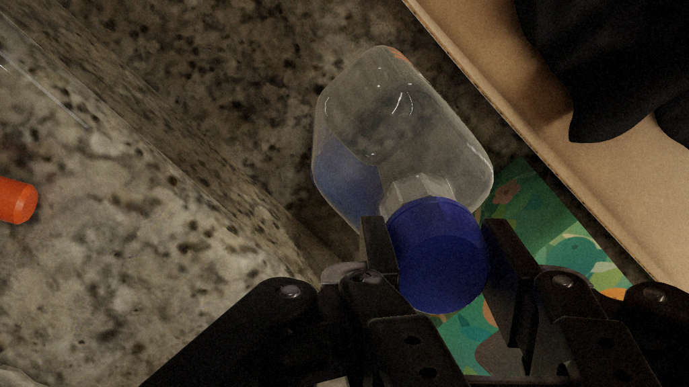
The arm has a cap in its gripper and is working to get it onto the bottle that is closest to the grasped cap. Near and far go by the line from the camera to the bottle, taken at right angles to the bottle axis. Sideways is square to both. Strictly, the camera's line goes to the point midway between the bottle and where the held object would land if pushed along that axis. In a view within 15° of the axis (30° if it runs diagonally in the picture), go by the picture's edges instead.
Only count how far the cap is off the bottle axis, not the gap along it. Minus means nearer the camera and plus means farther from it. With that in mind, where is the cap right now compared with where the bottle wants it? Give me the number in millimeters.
+4 mm
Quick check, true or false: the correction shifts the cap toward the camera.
True
